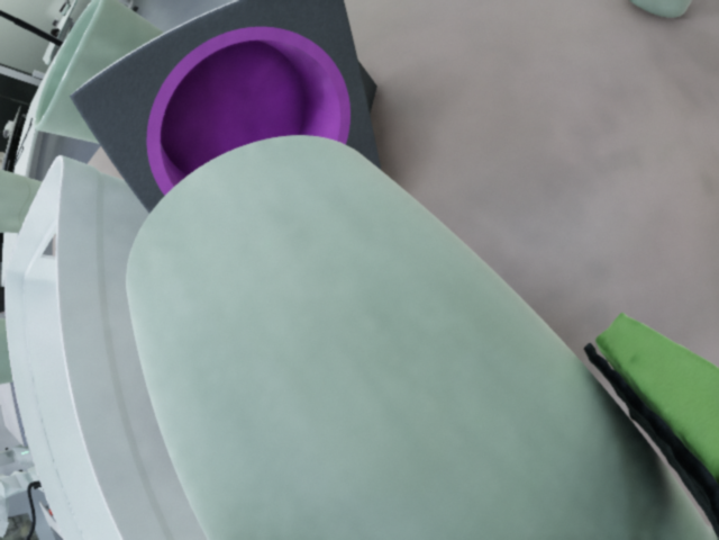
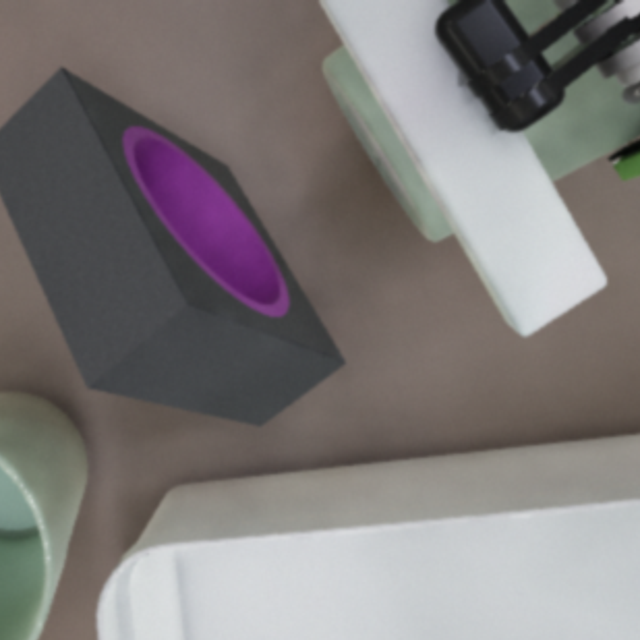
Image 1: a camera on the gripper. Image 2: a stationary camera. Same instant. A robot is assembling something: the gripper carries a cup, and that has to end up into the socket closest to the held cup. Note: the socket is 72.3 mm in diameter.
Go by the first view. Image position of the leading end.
(261, 253)
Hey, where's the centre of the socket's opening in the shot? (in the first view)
(256, 135)
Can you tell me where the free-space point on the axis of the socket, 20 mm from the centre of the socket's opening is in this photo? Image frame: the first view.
(274, 152)
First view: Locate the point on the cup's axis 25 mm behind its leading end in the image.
(313, 338)
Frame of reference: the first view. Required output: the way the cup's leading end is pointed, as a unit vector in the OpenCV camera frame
[-0.56, -0.73, 0.40]
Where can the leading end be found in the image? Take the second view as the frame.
(374, 154)
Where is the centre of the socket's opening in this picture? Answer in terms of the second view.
(209, 219)
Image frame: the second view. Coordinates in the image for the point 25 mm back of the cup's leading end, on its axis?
(445, 110)
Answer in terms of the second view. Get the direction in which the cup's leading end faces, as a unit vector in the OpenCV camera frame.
[-0.84, 0.52, 0.17]
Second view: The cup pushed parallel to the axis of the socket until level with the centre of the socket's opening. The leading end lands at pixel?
(239, 266)
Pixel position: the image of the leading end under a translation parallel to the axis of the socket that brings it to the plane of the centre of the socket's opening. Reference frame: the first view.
(212, 168)
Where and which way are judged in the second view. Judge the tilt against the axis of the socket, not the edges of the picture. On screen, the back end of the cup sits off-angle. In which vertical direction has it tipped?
Down
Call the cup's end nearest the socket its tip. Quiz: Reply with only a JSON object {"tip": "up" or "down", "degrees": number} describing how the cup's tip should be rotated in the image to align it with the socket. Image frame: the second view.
{"tip": "down", "degrees": 8}
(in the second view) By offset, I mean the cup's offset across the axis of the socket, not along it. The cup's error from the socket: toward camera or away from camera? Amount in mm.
Toward camera, 8 mm.
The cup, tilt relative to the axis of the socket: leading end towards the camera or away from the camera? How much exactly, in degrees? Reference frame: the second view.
12° towards
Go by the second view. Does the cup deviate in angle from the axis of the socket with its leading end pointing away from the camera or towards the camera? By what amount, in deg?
12° towards
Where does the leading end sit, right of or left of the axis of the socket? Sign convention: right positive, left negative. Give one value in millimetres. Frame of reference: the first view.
-19
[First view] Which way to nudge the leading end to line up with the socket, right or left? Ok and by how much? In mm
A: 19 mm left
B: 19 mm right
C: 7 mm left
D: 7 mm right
B
